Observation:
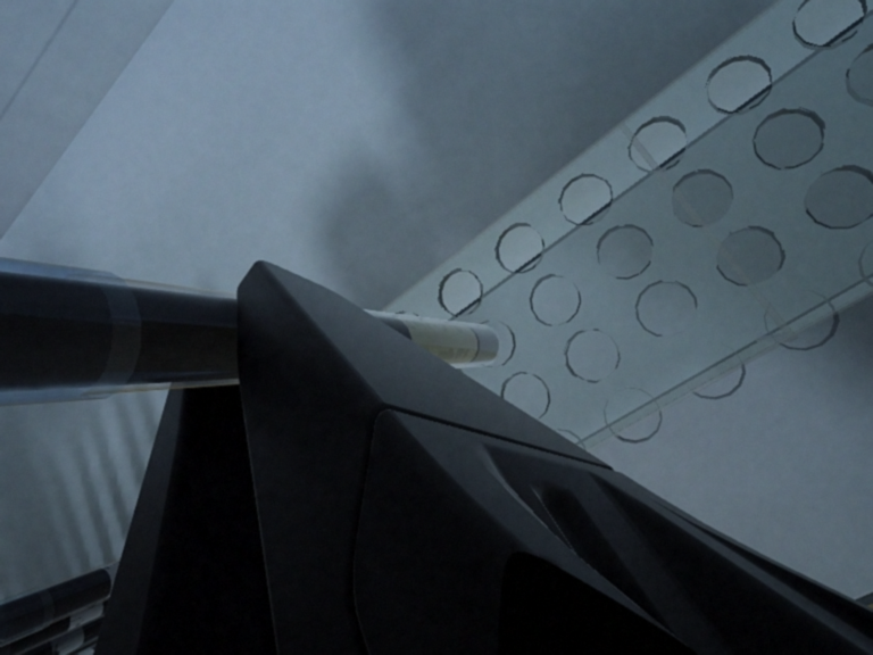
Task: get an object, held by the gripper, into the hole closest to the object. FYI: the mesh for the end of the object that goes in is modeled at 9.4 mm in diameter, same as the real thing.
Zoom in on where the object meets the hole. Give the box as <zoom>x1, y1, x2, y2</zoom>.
<zoom>420, 270, 590, 440</zoom>
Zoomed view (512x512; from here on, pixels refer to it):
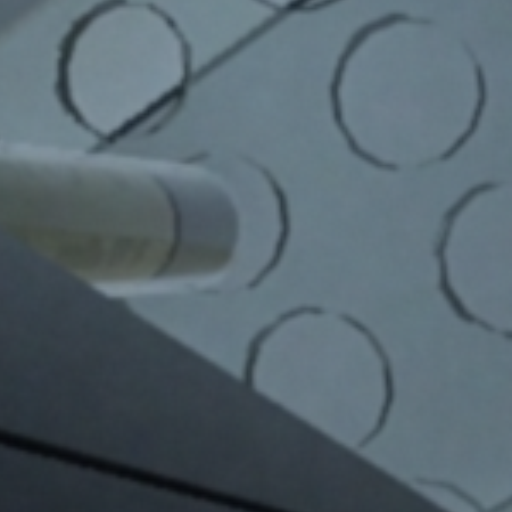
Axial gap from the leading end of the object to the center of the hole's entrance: 11 mm

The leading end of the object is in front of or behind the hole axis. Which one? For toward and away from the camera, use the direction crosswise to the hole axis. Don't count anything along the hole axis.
In front

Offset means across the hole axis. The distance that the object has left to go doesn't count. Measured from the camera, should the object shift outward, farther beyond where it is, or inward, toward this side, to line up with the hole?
Outward

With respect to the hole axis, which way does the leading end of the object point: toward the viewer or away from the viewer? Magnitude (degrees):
0°
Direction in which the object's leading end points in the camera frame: [0.44, 0.04, 0.90]
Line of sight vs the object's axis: 21°
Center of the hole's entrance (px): [214, 223]
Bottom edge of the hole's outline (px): [214, 294]
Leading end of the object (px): [186, 228]
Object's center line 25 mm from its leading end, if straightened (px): [41, 228]
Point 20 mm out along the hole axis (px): [117, 222]
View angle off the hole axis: 20°
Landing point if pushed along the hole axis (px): [233, 228]
